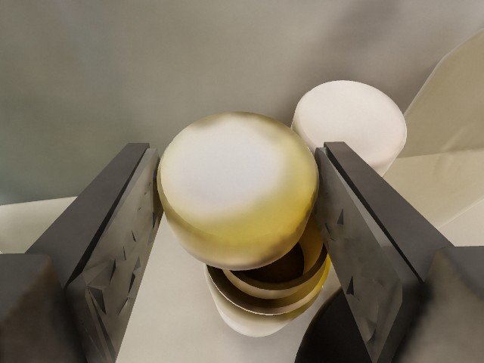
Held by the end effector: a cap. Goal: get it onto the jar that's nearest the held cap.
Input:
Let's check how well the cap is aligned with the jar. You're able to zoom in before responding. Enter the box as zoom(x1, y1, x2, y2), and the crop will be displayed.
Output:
zoom(130, 70, 420, 360)
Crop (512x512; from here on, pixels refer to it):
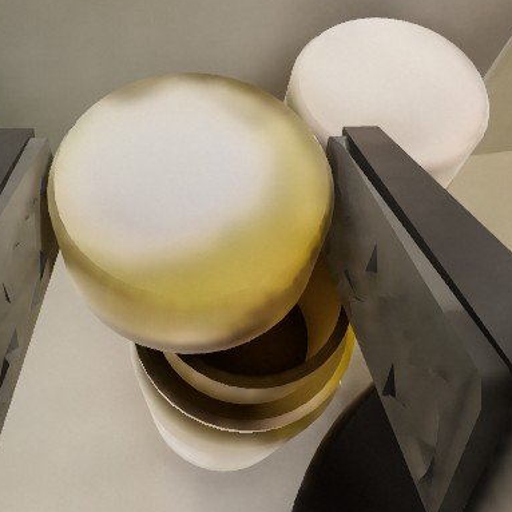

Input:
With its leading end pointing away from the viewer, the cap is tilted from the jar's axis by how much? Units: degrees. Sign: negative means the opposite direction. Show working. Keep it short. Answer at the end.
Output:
Leading end at (190, 235)
10 mm back along its center line: (191, 192)
If it were straight, that would be at (189, 197)
The difference has a component of 4.9 px away from the viewer
At about 7.66 px/mm, that's 4.9 / 7.66 = 0.6 mm
Its upper end leans asin(0.6 / 10) = 3° that way, so its leading end points toward the viewer
So: -3

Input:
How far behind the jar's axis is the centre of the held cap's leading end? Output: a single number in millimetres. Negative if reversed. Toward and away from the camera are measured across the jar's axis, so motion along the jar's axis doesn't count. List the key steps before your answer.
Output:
Leading end at (190, 235), jar at (250, 282)
Gap along the axis ≈ 2.5 mm
Pushed straight on, it lands at (190, 243)
Its miss has a component of 31.5 px away from the viewer
Scale that way ≈ 7.1 px/mm
Offset = 31.5 / 7.1 = 4.4 mm
So: 4.4

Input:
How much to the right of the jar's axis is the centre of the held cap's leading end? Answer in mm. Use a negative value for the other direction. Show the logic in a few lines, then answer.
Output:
Leading end at (190, 235), jar at (250, 282)
Gap along the axis ≈ 2.5 mm
Pushed straight on, it lands at (190, 243)
Its miss has a component of 64.7 px to the left
Scale that way ≈ 7.67 px/mm
Offset = 64.7 / 7.67 = 8.4 mm
So: -8.4

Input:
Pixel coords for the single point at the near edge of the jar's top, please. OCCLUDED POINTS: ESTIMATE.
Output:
(241, 389)

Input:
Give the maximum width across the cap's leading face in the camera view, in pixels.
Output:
248

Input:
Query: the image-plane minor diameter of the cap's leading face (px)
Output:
217

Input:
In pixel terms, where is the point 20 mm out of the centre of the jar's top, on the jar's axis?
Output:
(270, 208)

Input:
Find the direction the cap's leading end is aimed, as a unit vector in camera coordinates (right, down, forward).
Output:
[-0.03, 0.55, 0.84]

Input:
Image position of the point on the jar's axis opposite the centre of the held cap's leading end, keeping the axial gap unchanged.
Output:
(252, 275)

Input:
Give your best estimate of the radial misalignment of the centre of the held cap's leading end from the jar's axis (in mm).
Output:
9.5

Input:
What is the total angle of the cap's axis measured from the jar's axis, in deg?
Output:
4
